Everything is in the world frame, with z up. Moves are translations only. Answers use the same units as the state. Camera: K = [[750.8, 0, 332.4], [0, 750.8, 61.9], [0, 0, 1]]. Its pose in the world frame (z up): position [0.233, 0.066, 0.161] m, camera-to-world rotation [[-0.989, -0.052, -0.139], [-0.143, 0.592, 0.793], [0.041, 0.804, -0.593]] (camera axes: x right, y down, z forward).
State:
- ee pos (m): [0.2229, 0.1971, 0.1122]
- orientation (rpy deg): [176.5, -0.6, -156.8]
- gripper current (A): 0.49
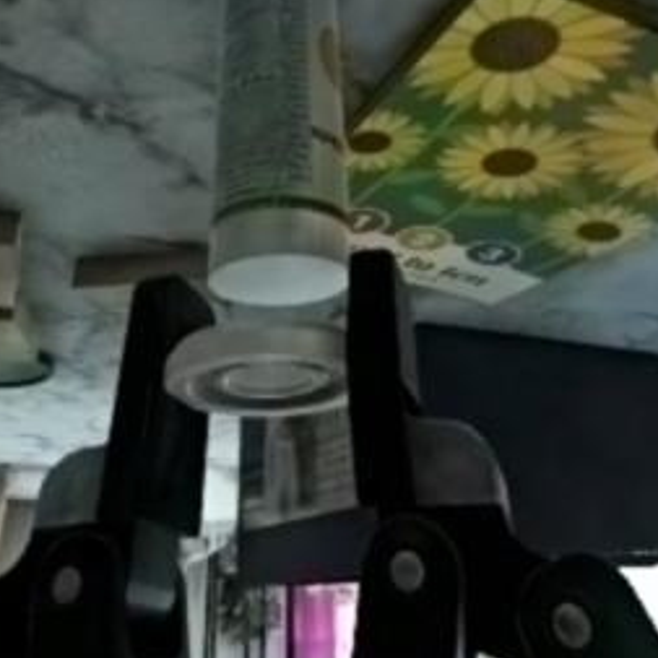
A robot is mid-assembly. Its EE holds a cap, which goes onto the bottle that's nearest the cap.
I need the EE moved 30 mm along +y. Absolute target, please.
[0.2229, 0.2271, 0.1122]
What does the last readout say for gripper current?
0.49 A
